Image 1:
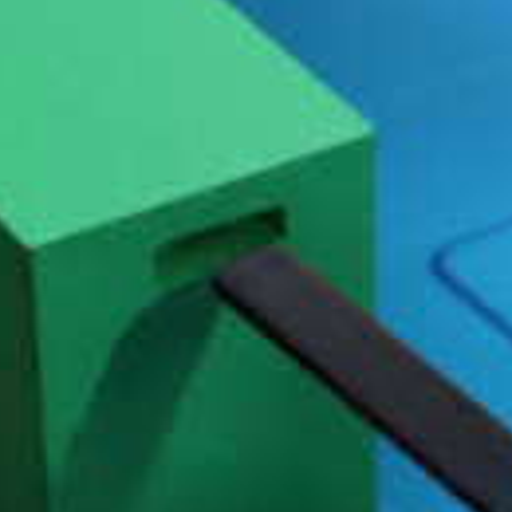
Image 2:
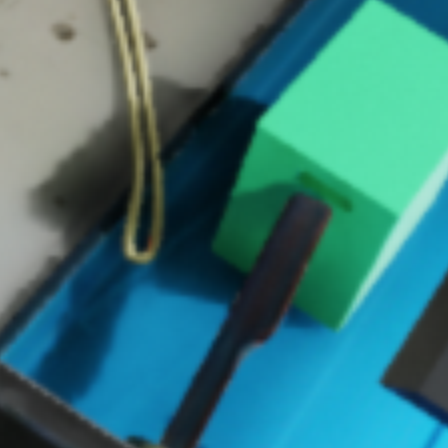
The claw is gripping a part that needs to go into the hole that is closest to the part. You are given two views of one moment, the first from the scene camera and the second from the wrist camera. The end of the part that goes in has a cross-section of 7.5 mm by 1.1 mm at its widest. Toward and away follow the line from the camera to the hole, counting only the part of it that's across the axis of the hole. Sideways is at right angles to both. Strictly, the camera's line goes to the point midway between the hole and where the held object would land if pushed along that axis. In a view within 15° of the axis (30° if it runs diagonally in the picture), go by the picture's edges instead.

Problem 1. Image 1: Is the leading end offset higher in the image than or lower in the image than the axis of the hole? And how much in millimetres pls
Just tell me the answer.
0.1 mm higher
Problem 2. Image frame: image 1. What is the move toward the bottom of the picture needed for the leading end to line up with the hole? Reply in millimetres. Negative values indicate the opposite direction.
0.1
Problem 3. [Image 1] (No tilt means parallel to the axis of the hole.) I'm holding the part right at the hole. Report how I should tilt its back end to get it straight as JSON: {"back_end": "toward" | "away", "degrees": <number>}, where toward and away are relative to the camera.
{"back_end": "toward", "degrees": 10}
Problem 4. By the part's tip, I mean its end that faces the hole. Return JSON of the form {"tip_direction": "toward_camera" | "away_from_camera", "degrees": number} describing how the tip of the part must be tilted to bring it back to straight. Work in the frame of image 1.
{"tip_direction": "away_from_camera", "degrees": 10}
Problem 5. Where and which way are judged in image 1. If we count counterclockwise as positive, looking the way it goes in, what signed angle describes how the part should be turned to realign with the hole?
11°
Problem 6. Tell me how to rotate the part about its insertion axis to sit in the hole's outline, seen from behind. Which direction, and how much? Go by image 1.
Counterclockwise, 11 degrees
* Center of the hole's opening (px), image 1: [220, 242]
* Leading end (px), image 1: [237, 256]
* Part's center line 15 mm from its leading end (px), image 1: [394, 397]
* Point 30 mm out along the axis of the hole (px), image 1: [495, 506]
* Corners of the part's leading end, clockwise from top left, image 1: [199, 260], [278, 238], [274, 252], [195, 274]
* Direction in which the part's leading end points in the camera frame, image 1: [-0.64, -0.49, 0.59]
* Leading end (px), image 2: [316, 198]
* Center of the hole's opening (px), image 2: [324, 190]
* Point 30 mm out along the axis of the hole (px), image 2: [208, 332]
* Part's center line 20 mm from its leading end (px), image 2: [252, 309]
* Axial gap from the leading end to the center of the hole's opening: 2.3 mm
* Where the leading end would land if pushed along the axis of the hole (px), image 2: [324, 188]
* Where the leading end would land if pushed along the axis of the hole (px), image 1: [218, 238]
